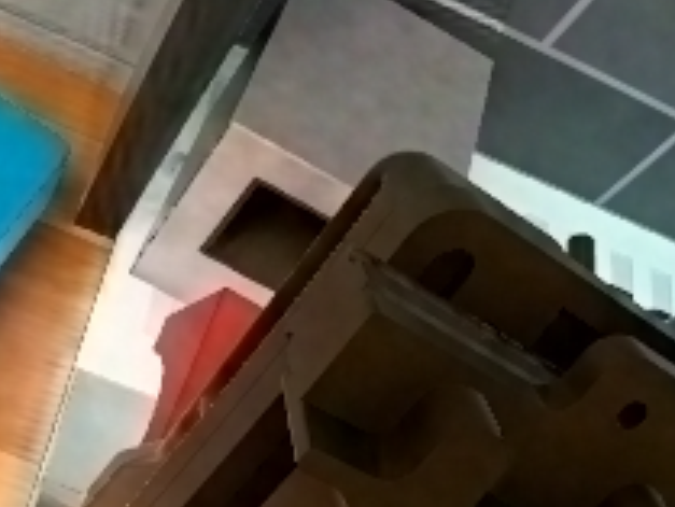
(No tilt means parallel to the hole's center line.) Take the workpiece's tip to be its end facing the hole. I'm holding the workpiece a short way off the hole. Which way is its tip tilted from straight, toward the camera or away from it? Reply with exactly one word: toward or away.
toward

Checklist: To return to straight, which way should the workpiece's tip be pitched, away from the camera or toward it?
The tip should be pitched 9.2° away from the camera.

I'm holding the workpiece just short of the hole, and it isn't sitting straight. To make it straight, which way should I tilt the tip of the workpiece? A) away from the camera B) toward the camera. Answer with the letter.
A

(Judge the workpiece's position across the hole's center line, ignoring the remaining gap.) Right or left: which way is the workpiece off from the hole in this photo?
It's off to the left.

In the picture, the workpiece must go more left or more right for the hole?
More right

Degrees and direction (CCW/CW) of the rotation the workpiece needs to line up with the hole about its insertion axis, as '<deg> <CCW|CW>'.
8.8 CCW

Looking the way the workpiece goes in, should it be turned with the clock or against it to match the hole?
Against it
